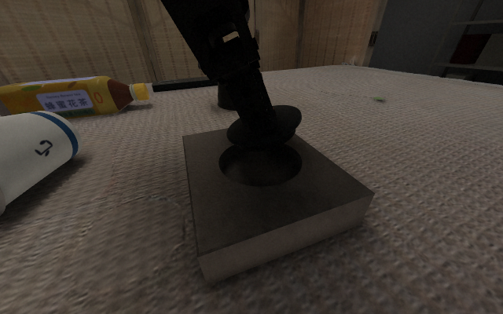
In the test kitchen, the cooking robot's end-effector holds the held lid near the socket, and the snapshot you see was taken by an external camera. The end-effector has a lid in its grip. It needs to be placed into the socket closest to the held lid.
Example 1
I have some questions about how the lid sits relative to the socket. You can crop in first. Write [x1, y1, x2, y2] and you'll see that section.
[220, 70, 380, 230]
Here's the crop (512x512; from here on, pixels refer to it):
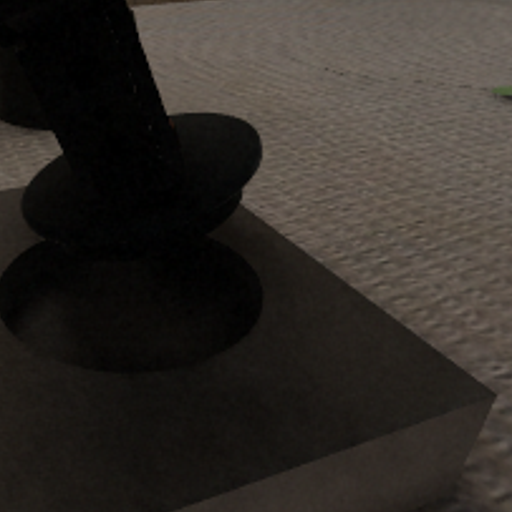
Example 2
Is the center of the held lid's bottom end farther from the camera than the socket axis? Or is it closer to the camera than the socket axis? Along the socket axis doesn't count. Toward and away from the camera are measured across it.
Farther
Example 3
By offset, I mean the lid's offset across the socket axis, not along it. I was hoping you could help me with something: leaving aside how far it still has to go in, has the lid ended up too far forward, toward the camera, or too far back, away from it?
back
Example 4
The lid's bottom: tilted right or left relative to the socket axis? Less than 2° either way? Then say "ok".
Right
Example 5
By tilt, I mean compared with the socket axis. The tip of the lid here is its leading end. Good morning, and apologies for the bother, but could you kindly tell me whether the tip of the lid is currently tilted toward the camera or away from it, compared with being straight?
Away
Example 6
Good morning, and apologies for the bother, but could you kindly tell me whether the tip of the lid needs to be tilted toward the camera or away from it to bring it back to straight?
Toward
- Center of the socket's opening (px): [128, 283]
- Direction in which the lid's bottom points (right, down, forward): [0.30, 0.79, 0.53]
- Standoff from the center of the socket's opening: 10.1 mm
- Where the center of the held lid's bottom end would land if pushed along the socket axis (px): [146, 241]
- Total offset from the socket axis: 20.9 mm
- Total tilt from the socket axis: 16°
